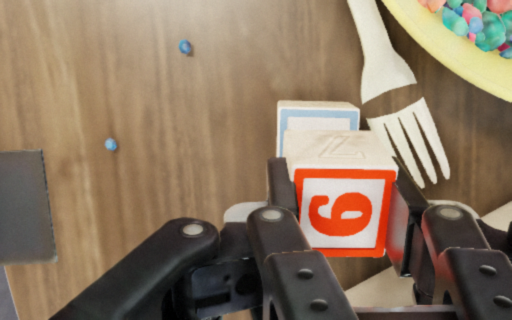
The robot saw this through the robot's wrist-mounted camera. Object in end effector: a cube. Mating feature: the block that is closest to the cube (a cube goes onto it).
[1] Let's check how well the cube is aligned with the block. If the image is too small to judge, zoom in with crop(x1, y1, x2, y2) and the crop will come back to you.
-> crop(260, 40, 450, 230)
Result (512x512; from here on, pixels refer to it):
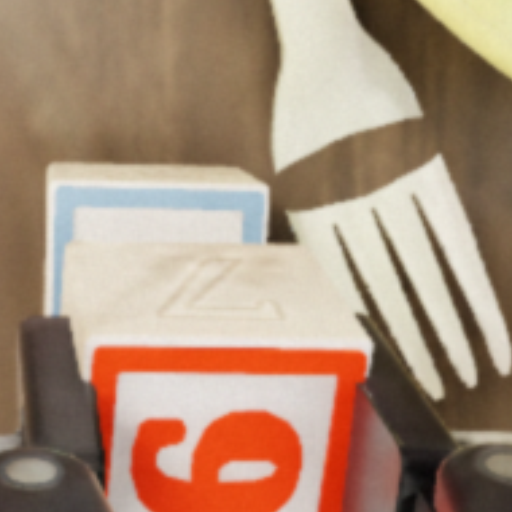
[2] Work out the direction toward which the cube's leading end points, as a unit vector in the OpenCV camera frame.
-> [-0.03, -0.40, 0.92]
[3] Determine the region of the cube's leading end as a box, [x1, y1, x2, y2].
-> [50, 237, 310, 459]
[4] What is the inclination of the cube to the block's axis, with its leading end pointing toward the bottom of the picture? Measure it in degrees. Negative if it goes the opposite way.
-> -13
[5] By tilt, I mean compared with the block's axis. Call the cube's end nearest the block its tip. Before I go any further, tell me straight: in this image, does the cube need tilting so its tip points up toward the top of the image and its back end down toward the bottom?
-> No
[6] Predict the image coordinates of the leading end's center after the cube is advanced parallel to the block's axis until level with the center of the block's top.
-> [164, 328]
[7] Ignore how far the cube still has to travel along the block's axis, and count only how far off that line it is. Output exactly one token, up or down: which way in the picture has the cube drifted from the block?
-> down
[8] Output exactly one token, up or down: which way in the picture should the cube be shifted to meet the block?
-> up
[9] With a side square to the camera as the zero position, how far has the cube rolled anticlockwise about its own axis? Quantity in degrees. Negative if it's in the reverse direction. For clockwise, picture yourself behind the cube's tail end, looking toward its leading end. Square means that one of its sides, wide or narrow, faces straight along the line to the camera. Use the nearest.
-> -22
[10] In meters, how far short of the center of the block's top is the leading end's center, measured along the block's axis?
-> Unclear from nearly end-on: roughly 0.0000 to 0.0190 m. A side view would help.
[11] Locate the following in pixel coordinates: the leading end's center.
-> [176, 353]
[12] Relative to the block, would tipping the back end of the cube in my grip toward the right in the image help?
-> No
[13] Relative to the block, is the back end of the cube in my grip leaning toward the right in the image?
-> Yes
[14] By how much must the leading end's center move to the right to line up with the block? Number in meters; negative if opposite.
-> -0.0013
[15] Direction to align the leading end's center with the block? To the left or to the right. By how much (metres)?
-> 0.0013 m left
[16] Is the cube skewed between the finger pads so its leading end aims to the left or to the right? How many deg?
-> 0°
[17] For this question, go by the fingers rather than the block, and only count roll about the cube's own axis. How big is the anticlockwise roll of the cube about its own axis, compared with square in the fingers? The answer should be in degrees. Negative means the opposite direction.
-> -2
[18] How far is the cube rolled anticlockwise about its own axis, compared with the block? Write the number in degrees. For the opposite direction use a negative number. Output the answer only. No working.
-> -1
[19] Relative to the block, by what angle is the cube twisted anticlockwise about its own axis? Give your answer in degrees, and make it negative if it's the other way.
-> -1
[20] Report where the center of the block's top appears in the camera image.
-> [156, 293]
